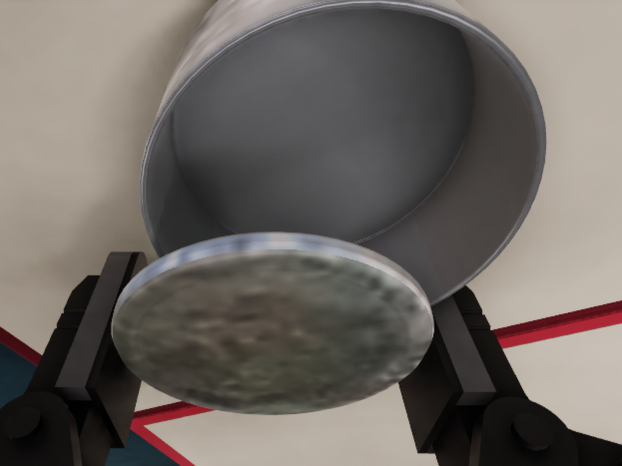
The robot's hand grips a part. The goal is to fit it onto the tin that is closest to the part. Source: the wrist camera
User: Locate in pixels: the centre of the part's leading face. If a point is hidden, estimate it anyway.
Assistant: (269, 341)
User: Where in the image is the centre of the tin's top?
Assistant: (331, 221)
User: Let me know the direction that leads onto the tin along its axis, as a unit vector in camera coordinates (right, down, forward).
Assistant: [0.02, -0.73, 0.68]
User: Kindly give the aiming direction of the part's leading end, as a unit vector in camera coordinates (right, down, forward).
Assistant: [0.02, -0.78, 0.62]
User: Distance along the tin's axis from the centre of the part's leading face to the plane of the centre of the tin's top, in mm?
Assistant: 2.7 mm
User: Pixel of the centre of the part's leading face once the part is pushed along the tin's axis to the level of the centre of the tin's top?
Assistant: (269, 329)
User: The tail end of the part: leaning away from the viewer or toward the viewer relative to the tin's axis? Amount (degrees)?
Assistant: 5° away
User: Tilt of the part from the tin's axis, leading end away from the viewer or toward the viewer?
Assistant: Toward
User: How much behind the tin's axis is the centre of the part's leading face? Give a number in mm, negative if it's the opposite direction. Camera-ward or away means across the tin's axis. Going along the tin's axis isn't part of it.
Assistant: 25.5
